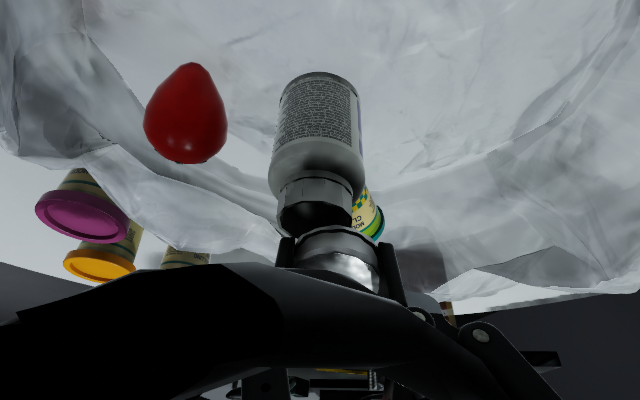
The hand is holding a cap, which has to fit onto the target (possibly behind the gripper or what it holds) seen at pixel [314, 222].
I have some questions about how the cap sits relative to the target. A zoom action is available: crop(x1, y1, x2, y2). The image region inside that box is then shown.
crop(220, 140, 440, 360)
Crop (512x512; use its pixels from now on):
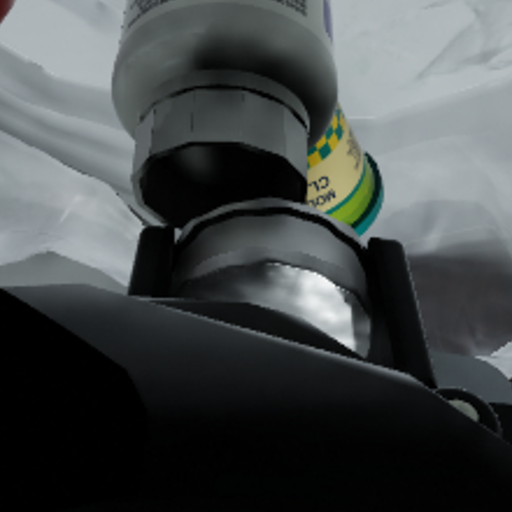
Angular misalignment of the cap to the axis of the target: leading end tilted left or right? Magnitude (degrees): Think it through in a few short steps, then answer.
Leading end at (268, 275)
10 mm back along its center line: (267, 315)
If it were straight, that would be at (268, 324)
The difference has a component of 1.5 px left
At about 5.4 px/mm, that's 1.5 / 5.4 = 0.3 mm
Its tail end leans asin(0.3 / 10) = 2° that way, so its leading end points right
=> 2 degrees right
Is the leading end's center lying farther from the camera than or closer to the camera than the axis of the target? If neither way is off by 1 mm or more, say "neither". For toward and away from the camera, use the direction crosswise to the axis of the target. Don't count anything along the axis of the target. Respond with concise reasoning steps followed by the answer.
Leading end at (268, 275), target at (219, 192)
Gap along the axis ≈ 10.9 mm
Pushed straight on, it lands at (268, 226)
Its miss has a component of 32.7 px farther from the camera
Scale that way ≈ 2.67 px/mm
Offset = 32.7 / 2.67 = 12.2 mm
=> farther
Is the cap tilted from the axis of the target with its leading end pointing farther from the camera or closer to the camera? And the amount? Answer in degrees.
17 degrees farther
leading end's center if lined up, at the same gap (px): (217, 243)
